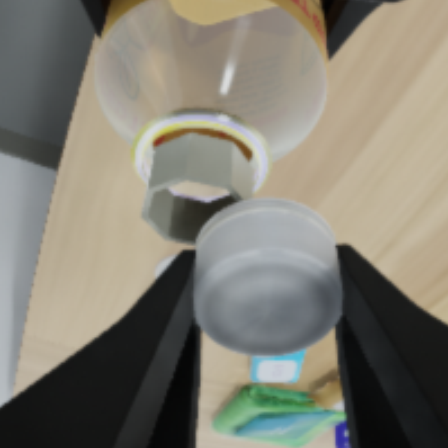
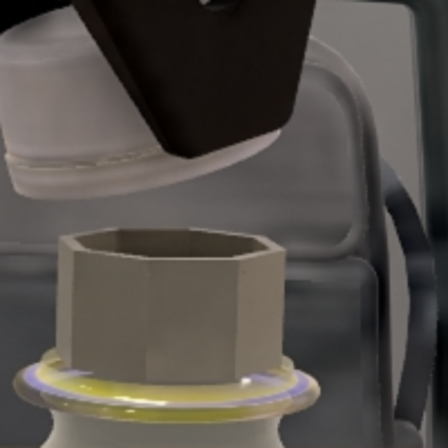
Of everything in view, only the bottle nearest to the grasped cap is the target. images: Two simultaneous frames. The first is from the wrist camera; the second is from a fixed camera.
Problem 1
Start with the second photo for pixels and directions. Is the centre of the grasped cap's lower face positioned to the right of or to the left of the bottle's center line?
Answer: left
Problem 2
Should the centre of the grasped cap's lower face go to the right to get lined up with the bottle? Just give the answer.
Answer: yes
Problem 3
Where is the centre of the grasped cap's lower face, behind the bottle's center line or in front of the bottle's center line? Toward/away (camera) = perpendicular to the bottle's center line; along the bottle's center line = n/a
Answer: behind
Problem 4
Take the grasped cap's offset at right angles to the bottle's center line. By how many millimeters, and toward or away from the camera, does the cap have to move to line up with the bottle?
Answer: 15.3 mm toward the camera.
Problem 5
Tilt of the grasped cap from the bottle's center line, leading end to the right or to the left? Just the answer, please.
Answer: right
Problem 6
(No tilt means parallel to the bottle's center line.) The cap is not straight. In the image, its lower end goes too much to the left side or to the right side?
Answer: right
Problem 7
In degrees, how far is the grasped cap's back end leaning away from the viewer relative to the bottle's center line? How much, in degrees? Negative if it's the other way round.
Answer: -7
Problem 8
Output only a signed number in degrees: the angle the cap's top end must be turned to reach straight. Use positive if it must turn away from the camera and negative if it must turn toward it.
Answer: 7
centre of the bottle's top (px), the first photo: (195, 214)
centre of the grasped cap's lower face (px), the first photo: (266, 257)
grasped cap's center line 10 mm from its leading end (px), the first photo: (267, 289)
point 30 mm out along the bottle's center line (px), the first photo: (183, 343)
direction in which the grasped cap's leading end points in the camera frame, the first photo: [0.00, -0.48, 0.88]
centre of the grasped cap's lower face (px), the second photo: (147, 156)
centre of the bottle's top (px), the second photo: (171, 243)
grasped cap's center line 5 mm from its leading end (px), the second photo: (137, 113)
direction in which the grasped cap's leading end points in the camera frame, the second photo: [0.19, 0.94, 0.28]
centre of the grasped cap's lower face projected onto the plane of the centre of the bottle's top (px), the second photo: (145, 221)
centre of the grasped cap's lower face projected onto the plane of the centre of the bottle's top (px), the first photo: (266, 229)
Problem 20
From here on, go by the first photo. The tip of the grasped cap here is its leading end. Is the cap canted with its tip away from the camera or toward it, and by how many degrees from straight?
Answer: Tip away from the camera, 15°
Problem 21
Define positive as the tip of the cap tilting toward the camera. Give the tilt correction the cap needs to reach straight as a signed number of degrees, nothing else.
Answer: 15
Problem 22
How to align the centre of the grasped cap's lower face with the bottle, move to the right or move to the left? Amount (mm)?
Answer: left, 15.0 mm
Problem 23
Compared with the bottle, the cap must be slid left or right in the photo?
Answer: Left
